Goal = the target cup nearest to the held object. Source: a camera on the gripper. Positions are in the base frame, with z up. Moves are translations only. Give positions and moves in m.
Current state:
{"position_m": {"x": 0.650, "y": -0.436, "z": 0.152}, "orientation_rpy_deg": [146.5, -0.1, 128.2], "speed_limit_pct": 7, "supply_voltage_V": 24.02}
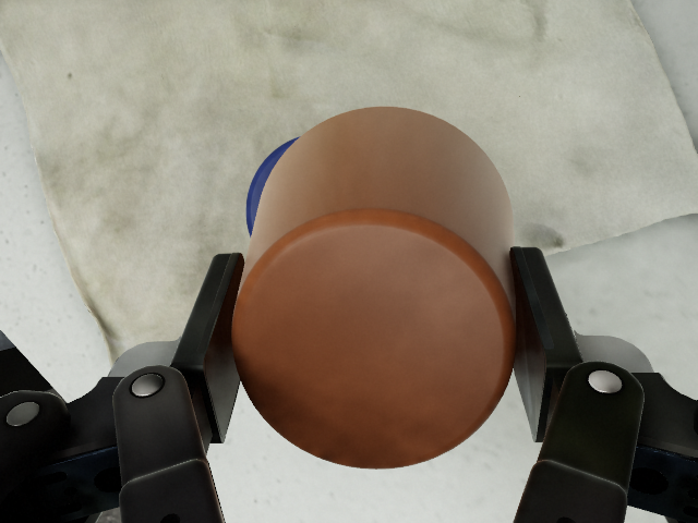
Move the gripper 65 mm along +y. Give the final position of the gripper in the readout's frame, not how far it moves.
{"x": 0.650, "y": -0.371, "z": 0.152}
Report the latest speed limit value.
7%
